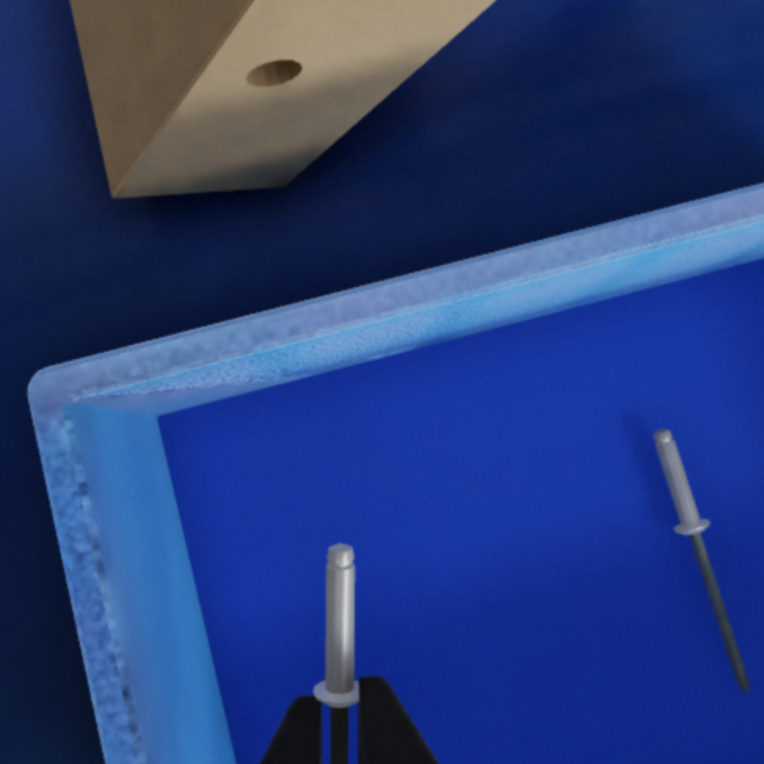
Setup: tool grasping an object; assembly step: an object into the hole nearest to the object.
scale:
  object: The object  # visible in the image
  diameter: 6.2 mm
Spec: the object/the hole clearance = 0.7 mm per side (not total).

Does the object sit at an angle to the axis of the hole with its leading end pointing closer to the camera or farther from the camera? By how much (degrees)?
closer, 12°
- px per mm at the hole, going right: 7.6

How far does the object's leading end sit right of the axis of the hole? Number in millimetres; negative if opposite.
-5.5

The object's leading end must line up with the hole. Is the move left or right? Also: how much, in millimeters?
right, 5.5 mm

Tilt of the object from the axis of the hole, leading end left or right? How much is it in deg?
right, 14°

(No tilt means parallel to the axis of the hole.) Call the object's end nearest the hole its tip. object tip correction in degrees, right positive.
-14
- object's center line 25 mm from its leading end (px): (339, 754)
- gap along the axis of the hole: 60.2 mm
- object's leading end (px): (340, 543)
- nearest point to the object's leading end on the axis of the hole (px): (383, 525)
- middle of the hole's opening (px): (274, 73)

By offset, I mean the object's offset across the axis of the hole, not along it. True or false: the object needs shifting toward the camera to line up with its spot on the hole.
False

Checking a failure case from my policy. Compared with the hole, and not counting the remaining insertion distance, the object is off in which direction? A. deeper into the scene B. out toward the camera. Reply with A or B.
B
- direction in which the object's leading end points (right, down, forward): [0.01, -1.00, -0.06]
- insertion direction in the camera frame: [-0.24, -0.96, 0.13]
